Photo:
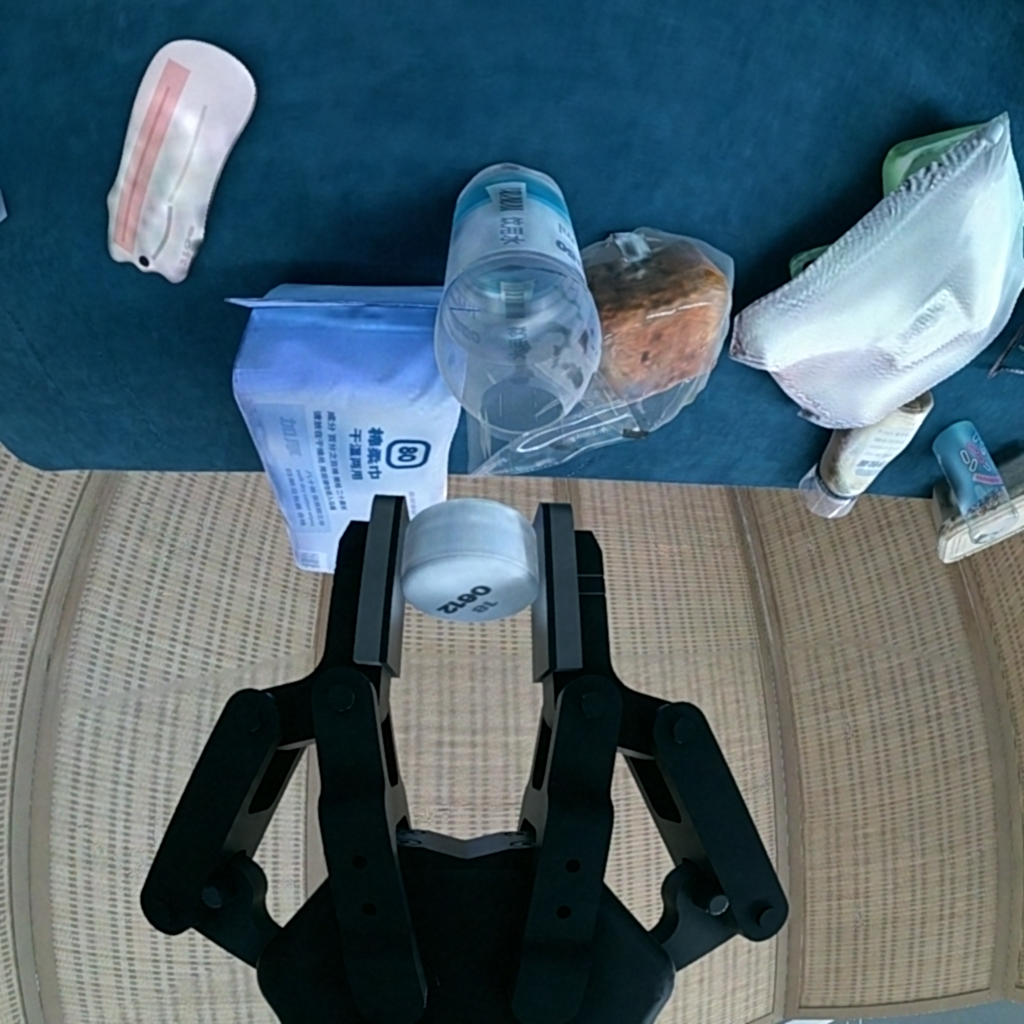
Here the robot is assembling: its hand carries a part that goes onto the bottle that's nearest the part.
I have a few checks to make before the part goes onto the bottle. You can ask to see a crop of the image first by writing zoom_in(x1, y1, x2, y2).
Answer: zoom_in(260, 200, 680, 620)
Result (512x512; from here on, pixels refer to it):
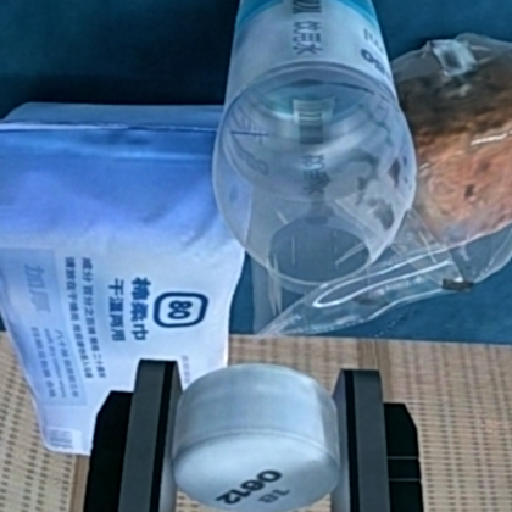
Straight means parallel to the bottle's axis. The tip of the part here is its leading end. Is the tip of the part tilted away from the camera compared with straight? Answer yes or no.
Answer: yes
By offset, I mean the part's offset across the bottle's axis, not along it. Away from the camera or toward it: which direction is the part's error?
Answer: Toward the camera.
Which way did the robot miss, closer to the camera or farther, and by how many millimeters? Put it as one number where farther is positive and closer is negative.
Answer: -10.2 mm
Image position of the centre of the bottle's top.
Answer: (320, 302)
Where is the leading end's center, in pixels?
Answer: (256, 409)
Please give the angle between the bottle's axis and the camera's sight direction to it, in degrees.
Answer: 52
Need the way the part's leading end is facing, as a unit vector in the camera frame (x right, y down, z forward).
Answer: [-0.03, -0.80, 0.60]
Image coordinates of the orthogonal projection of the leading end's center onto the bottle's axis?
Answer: (327, 430)
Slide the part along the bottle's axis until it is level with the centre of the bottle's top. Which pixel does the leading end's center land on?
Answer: (259, 275)
